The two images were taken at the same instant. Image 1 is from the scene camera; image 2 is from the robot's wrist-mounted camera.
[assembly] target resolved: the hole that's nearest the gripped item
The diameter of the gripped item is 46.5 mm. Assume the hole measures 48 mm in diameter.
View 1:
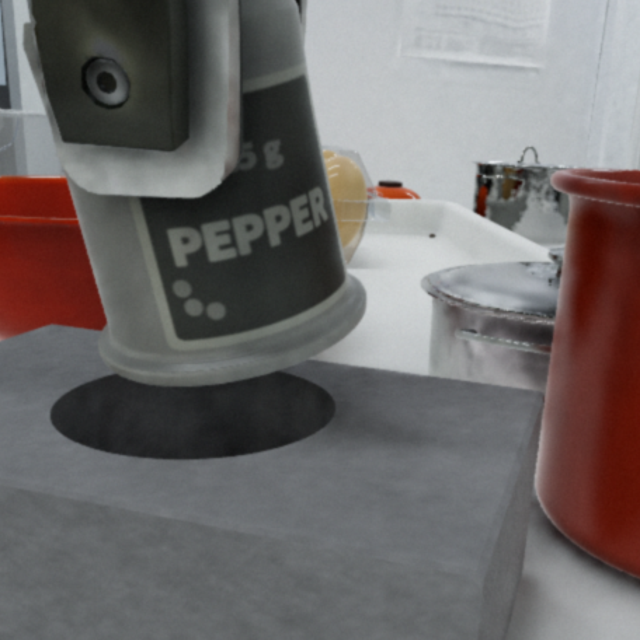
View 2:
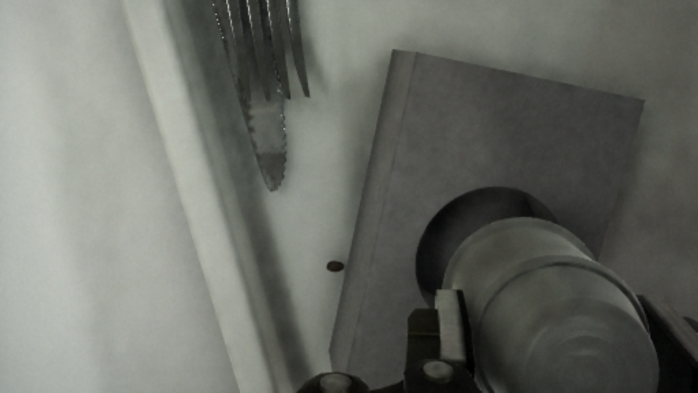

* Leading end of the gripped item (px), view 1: (237, 324)
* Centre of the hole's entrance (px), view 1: (198, 404)
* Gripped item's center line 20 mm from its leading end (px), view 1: (210, 213)
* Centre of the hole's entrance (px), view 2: (491, 261)
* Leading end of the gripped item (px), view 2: (520, 294)
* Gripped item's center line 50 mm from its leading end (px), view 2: (559, 345)
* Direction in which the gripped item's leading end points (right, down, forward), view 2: [0.09, -0.07, 0.99]
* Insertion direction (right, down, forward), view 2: [-0.10, -0.24, 0.97]
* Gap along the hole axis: 13.6 mm
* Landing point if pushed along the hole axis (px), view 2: (505, 278)
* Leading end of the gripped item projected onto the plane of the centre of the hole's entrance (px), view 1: (238, 397)

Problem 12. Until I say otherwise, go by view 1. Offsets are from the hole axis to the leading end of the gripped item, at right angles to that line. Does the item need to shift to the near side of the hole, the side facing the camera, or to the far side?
near

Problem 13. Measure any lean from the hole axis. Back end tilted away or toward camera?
toward

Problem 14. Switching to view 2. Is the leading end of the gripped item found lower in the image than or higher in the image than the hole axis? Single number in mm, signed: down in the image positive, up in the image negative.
5.7
